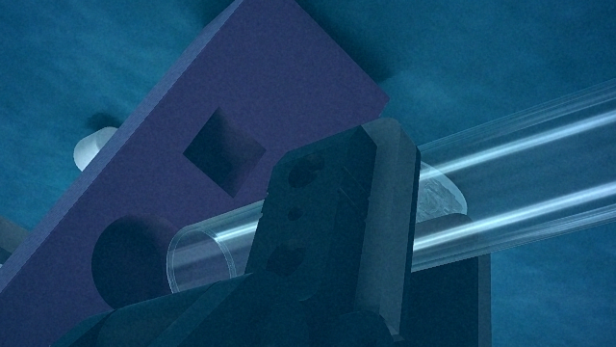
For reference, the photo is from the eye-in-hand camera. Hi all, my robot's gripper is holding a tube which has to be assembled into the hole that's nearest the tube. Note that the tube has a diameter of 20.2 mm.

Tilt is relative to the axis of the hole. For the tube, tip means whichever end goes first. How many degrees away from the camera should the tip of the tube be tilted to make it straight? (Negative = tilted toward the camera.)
24°
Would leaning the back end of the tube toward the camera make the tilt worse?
No
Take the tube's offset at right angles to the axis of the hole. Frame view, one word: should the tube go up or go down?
up
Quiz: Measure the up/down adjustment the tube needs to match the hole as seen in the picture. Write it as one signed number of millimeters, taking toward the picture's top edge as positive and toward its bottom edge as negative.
+5 mm
